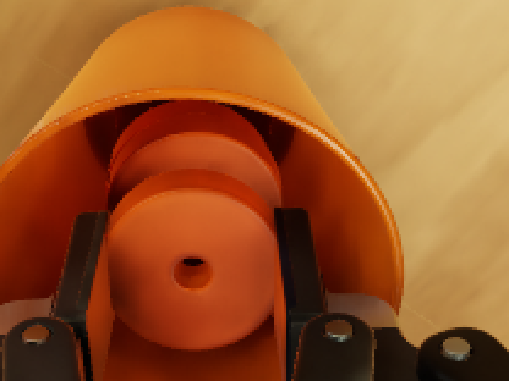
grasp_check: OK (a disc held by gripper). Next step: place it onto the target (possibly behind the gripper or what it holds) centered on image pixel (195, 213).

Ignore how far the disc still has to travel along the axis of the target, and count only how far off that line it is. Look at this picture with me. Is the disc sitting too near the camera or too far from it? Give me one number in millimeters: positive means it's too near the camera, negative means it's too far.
-7 mm
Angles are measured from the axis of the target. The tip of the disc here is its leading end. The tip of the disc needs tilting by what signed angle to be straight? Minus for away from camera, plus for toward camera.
+4°
